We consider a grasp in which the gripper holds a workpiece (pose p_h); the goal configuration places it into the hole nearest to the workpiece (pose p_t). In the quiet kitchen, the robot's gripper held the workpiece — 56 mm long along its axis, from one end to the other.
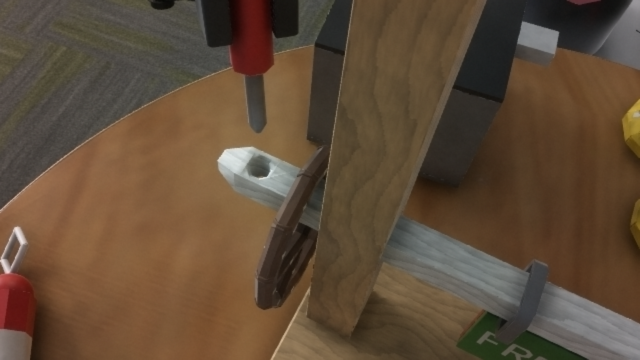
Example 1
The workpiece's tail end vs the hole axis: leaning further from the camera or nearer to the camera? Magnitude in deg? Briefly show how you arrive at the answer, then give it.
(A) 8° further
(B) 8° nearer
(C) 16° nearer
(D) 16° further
Leading end at (258, 131)
30 mm back along its center line: (251, 57)
If it were straight, that would be at (256, 74)
The difference has a component of 20.6 px further from the camera
At about 2.42 px/mm, that's 20.6 / 2.42 = 8.5 mm
Its tail end leans asin(8.5 / 30) = 16° that way, so its leading end points nearer to the camera
So: D

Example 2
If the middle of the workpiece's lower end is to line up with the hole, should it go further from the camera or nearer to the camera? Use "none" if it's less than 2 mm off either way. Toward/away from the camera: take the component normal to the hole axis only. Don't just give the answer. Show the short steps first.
Leading end at (258, 131), hole at (260, 167)
Gap along the axis ≈ 5.7 mm
Pushed straight in, it lands at (258, 140)
Its miss has a component of 26.8 px further from the camera
Scale that way ≈ 2.35 px/mm
Offset = 26.8 / 2.35 = 11.4 mm
So: nearer

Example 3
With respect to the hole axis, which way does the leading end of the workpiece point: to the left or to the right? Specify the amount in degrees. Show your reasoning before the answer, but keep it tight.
Leading end at (258, 131)
30 mm back along its center line: (251, 57)
If it were straight, that would be at (256, 74)
The difference has a component of 4.3 px to the left
At about 3.21 px/mm, that's 4.3 / 3.21 = 1.3 mm
Its tail end leans asin(1.3 / 30) = 2° that way, so its leading end points to the right
So: right, 2°
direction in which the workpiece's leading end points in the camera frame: [0.00, 0.74, 0.68]
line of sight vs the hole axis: 32°
